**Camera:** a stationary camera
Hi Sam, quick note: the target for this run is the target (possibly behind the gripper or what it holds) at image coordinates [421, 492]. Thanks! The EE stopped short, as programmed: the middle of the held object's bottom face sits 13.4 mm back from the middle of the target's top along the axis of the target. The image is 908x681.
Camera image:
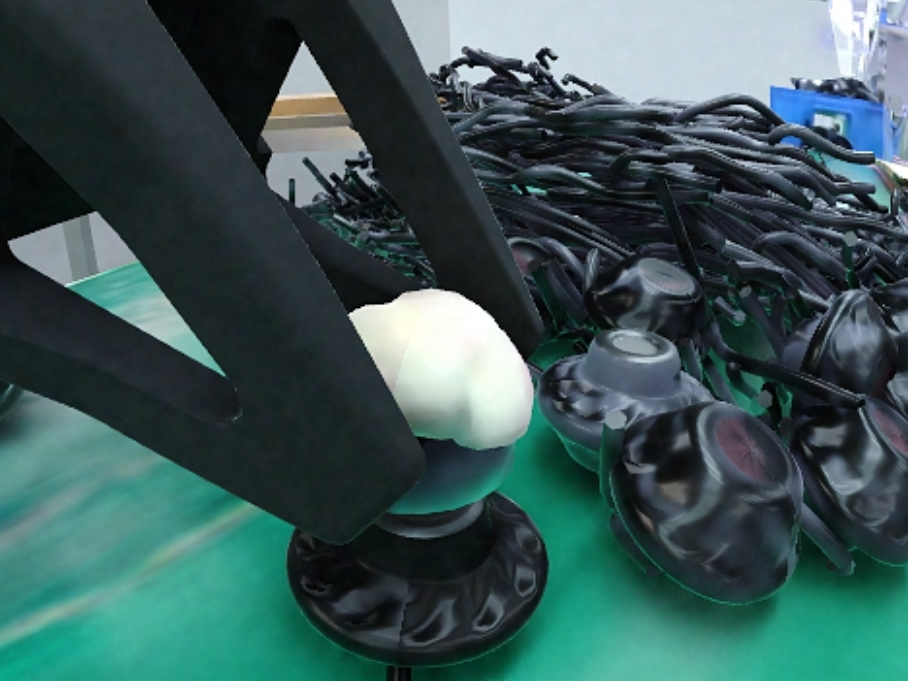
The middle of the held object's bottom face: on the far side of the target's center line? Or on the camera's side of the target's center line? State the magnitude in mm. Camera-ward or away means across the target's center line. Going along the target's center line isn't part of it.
8.3 mm to the camera's side

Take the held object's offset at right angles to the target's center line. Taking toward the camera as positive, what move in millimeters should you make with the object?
-8.3 mm

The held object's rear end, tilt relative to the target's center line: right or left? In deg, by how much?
1 degree left

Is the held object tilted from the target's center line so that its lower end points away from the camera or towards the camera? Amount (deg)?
1 degree towards

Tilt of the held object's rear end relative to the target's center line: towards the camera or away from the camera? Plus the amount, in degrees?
1 degree away
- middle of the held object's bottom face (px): (410, 447)
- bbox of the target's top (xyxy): [357, 455, 485, 535]
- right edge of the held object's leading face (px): (514, 449)
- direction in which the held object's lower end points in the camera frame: [0.08, 0.88, 0.46]
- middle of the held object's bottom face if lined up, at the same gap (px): (425, 411)
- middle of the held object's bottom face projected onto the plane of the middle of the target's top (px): (407, 531)
